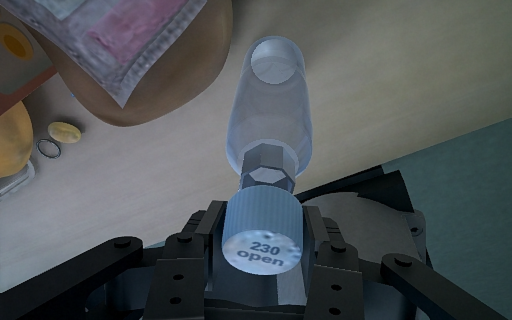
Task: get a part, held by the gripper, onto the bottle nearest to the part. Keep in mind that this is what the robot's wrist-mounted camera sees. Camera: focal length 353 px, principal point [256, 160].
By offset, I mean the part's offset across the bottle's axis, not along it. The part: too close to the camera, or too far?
Too close
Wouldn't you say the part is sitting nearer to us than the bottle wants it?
Yes
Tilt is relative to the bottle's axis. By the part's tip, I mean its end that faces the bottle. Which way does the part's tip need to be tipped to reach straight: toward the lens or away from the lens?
Away from the lens, by 6°.
